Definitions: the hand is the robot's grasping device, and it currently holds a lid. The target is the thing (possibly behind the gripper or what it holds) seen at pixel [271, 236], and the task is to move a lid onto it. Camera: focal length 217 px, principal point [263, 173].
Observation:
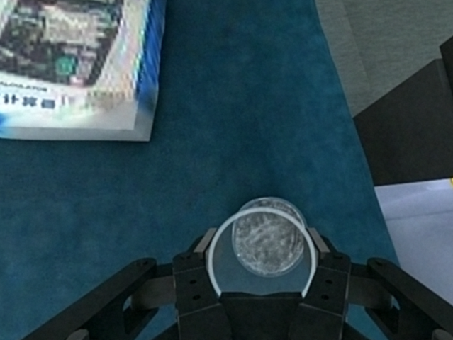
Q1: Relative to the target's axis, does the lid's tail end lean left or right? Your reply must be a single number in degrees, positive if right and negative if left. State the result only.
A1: -8
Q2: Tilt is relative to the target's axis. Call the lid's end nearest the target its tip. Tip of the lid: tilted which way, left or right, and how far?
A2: 8° to the right
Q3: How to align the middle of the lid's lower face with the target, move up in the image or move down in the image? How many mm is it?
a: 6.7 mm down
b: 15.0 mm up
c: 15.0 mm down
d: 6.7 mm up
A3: d
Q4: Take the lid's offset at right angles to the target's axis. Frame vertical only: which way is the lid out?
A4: Toward the bottom
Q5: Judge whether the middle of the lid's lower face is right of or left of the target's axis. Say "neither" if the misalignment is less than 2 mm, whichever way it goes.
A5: left
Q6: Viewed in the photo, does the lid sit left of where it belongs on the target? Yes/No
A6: Yes
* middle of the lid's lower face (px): [262, 257]
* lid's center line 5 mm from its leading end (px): [261, 260]
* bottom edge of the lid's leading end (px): [262, 310]
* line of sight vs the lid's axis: 18°
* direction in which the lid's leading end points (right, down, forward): [0.00, 0.06, 1.00]
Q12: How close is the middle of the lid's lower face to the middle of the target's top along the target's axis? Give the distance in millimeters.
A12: Can't tell exactly when looking along the axis: about 28 to 46 mm. A look from the side would help.
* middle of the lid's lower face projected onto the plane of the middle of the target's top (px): [256, 246]
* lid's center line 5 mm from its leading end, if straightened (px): [263, 259]
